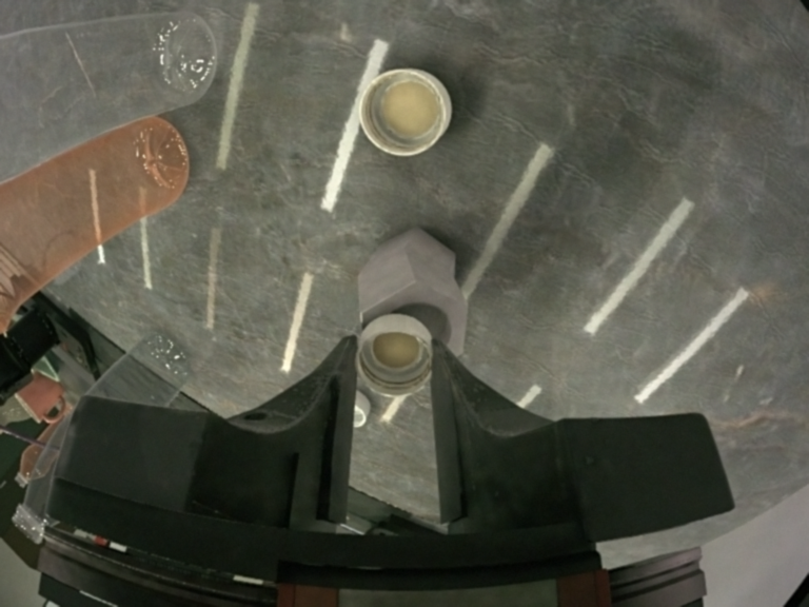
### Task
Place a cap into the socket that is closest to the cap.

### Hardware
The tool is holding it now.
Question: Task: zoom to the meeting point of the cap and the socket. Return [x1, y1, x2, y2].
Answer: [280, 230, 510, 460]
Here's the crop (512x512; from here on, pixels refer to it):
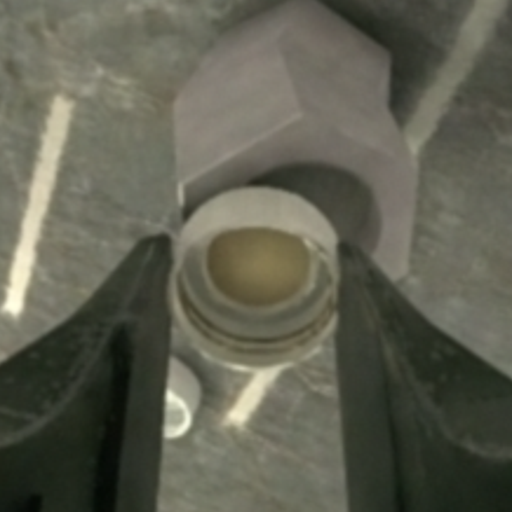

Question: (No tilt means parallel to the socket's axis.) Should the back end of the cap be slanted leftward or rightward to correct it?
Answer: It should be slanted rightward.

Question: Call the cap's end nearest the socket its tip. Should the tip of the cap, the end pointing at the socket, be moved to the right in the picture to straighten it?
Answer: No

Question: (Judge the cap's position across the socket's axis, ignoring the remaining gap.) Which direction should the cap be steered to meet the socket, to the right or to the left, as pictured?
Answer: It should be steered to the right.

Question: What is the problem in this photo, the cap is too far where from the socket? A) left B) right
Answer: A

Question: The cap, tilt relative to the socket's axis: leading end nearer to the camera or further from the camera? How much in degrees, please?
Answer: 8 degrees further
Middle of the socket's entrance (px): (301, 233)
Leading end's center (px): (258, 258)
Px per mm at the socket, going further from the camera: 4.4
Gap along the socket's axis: 4 mm
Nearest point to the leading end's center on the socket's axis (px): (304, 247)
